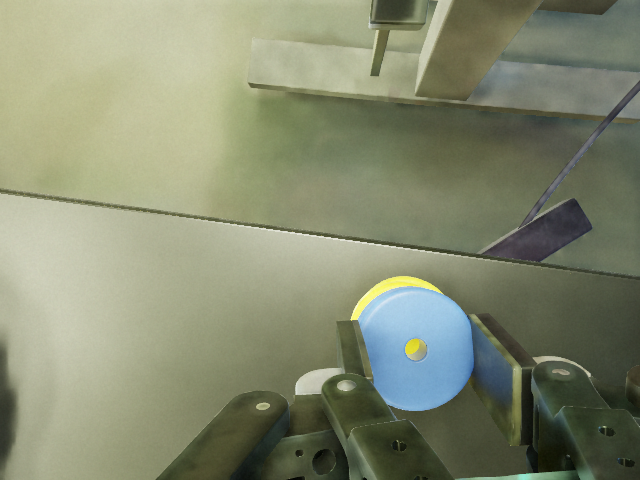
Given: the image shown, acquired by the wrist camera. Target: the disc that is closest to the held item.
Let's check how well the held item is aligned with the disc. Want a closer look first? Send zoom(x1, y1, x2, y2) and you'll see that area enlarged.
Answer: zoom(310, 230, 500, 420)
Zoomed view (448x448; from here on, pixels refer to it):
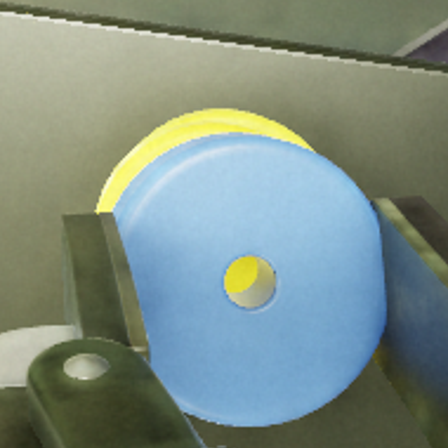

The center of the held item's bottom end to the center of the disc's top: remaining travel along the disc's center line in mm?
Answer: Can't tell exactly from nearly end-on: roughly 7 to 28 mm. A side view would help.

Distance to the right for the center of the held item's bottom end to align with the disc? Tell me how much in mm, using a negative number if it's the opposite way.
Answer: 0

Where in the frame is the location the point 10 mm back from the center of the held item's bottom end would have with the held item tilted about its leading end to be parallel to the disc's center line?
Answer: [242, 282]

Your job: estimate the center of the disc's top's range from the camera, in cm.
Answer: 19.5 cm

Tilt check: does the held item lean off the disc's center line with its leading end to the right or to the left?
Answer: Left

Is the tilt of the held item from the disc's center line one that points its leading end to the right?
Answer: No

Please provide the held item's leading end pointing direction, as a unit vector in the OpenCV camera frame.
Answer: [-0.04, 0.03, 1.00]

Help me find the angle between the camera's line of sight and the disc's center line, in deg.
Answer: 10.2°

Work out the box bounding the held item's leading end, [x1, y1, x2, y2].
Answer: [97, 131, 368, 406]

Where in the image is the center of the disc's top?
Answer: [216, 247]

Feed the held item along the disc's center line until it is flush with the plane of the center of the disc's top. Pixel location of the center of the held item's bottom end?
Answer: [219, 246]

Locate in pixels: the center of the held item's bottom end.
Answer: [233, 268]
